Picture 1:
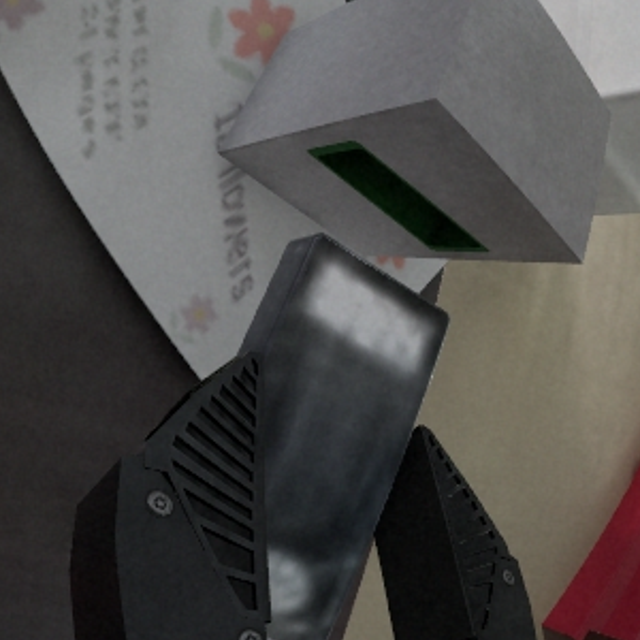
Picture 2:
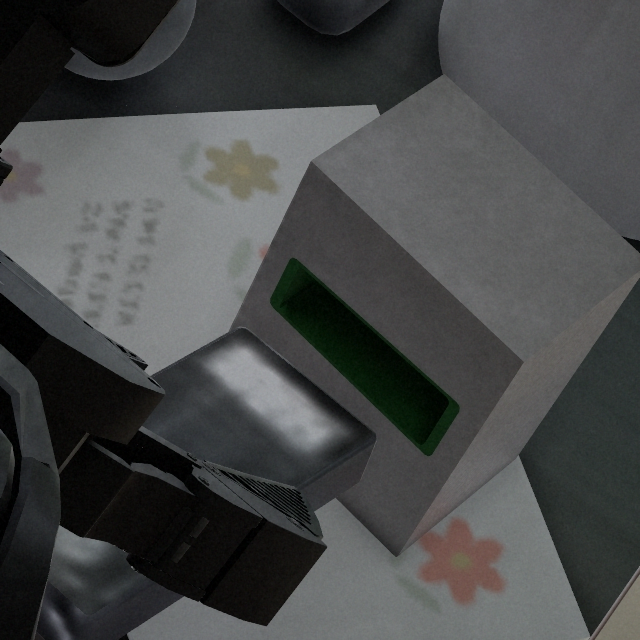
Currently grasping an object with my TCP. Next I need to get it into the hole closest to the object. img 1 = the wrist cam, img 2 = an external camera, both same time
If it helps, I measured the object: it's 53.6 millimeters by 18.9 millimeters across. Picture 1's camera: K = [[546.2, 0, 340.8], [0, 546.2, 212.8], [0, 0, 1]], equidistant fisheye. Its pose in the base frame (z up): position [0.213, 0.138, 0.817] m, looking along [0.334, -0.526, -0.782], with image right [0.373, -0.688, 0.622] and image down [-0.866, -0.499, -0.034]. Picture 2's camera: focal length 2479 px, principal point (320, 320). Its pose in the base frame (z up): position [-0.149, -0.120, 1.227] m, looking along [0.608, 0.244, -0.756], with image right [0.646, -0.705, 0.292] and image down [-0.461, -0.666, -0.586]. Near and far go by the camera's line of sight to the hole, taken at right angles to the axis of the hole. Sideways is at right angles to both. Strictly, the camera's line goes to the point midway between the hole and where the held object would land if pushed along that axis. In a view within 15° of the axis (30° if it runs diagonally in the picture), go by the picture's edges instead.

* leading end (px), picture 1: (374, 276)
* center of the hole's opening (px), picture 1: (403, 203)
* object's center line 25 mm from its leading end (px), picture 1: (344, 353)
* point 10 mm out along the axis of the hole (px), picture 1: (393, 231)
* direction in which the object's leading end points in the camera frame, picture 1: [0.36, -0.83, 0.42]
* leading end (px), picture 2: (304, 398)
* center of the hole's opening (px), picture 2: (362, 353)
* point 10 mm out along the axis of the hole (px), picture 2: (339, 370)
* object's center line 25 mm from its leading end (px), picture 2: (242, 435)
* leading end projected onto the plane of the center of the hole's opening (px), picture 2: (362, 355)
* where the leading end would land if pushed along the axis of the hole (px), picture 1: (403, 204)

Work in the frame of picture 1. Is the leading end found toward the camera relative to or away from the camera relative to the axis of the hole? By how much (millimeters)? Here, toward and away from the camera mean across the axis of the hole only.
0 mm

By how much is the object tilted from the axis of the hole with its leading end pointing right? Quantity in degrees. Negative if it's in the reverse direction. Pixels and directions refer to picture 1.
0

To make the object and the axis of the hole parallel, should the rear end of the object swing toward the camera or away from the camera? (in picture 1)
away

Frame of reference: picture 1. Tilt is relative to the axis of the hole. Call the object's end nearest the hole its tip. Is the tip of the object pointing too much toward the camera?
No

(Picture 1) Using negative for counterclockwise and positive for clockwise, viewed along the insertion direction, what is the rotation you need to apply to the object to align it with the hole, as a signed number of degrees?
+8°

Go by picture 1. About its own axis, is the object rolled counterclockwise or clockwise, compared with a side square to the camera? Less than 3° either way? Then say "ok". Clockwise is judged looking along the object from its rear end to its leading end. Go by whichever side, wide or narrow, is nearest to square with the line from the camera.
clockwise
